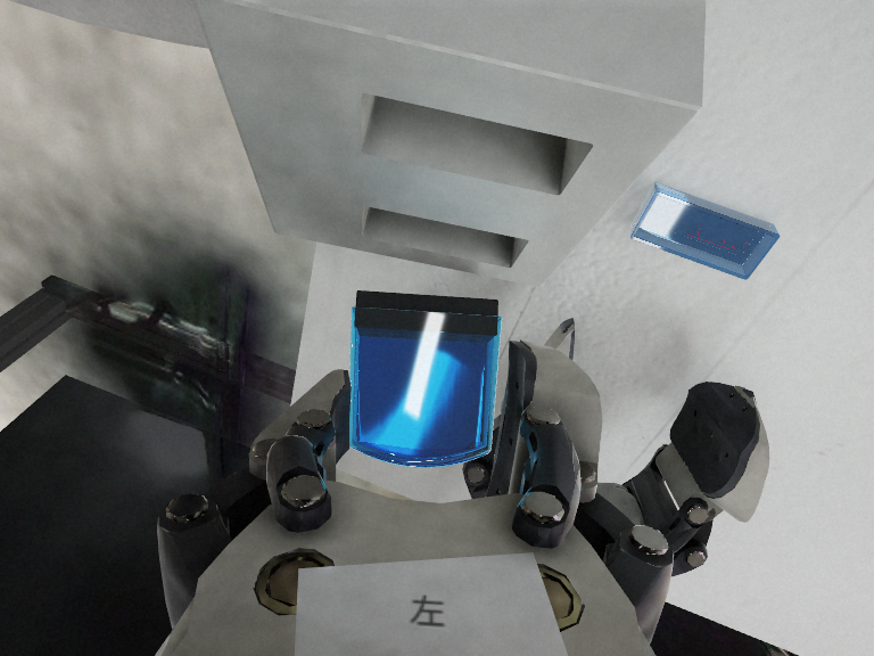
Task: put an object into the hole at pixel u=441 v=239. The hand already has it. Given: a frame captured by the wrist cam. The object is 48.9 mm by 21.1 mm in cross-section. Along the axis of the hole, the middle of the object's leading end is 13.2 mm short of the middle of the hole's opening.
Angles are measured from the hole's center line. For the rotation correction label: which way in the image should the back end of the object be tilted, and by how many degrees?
Left, 7°

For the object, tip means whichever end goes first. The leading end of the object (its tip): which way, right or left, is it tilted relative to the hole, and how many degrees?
Left, 7°

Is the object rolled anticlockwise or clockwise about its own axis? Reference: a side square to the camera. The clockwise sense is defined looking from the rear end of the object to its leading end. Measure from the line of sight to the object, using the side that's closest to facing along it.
clockwise

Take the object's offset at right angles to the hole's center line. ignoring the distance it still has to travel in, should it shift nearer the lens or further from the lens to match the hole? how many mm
nearer the lens, 21.3 mm

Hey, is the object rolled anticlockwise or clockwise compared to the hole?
anticlockwise

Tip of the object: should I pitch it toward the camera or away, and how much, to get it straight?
Away, 5°

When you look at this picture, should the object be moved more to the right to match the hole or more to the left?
right

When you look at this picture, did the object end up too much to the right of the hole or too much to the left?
left
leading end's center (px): [426, 299]
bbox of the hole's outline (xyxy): [362, 205, 529, 268]
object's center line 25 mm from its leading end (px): [422, 372]
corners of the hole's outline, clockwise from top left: [362, 205], [529, 240], [510, 268], [362, 237]
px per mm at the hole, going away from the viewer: 1.4
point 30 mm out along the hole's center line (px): [425, 329]
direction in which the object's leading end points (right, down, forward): [0.05, -0.98, 0.19]
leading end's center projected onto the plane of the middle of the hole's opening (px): [433, 264]
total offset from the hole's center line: 21.4 mm
